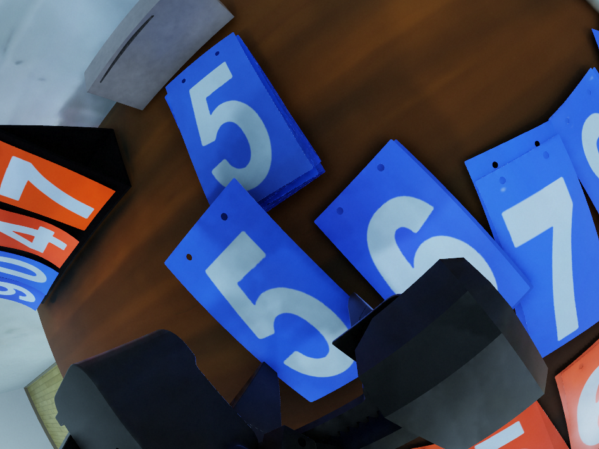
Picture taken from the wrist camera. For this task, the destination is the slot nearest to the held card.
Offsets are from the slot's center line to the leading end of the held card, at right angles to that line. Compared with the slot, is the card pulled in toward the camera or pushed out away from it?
Pushed out
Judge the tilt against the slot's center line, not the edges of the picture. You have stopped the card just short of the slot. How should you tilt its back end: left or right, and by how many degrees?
Left, 17°
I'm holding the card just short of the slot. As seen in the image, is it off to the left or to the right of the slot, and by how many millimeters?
To the right, 2.1 mm
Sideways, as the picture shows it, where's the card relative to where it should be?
Too far right
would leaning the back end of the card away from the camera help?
no
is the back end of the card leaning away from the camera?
yes
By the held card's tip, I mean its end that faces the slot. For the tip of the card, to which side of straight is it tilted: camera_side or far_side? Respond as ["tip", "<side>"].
["tip", "camera_side"]
